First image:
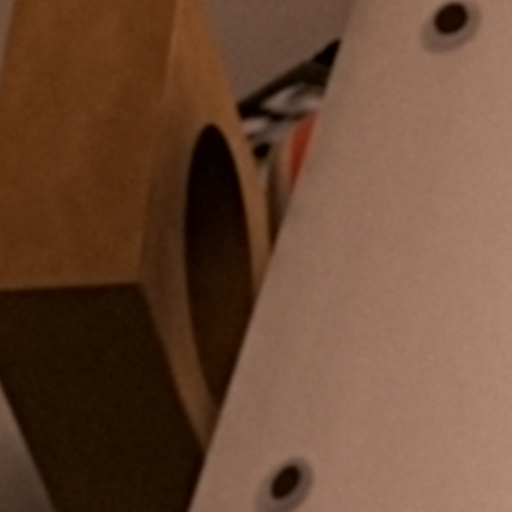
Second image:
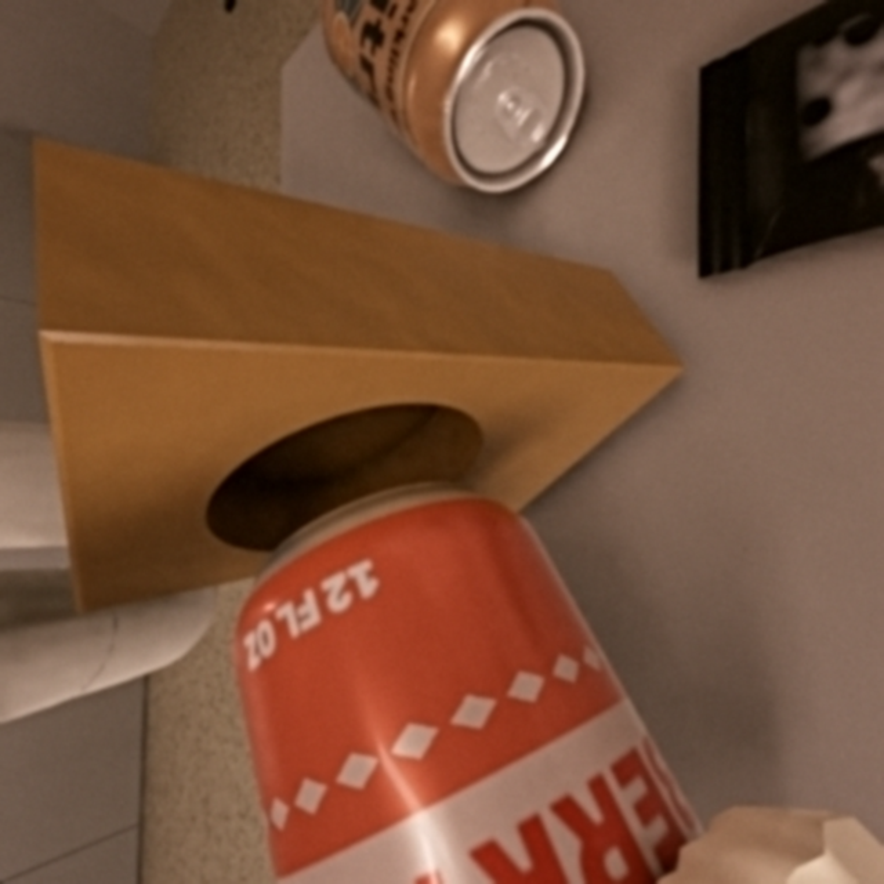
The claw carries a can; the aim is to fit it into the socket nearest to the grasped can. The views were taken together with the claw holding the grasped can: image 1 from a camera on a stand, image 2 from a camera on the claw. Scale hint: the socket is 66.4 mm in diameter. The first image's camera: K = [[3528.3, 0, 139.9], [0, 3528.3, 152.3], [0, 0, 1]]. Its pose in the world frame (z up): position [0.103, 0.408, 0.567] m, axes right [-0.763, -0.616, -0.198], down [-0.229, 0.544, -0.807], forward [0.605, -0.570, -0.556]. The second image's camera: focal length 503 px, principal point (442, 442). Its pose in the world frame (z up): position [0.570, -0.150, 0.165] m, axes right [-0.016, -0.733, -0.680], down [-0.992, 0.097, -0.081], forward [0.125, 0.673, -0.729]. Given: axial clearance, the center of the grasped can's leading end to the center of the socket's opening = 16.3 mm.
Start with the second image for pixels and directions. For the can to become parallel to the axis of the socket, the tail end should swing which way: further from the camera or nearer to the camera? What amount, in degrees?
Further, 4.4 degrees
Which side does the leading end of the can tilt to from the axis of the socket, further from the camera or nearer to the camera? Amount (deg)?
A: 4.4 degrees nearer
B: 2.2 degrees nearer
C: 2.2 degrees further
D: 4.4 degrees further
D
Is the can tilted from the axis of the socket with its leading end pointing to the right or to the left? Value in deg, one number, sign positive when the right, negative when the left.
-1.5
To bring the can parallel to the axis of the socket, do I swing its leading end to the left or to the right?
Right
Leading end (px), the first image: (288, 258)
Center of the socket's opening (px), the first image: (219, 267)
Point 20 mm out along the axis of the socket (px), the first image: (304, 262)
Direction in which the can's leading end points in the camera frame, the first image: [-0.97, 0.13, 0.21]
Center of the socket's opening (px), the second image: (356, 488)
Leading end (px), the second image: (376, 549)
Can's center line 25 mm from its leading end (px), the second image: (418, 659)
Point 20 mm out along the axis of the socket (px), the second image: (383, 565)
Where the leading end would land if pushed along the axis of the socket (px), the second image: (355, 486)
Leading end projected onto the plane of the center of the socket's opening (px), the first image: (219, 262)
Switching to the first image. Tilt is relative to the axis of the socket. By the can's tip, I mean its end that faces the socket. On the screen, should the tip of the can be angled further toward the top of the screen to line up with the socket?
Yes
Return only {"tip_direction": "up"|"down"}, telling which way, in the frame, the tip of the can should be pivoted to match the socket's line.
{"tip_direction": "up"}
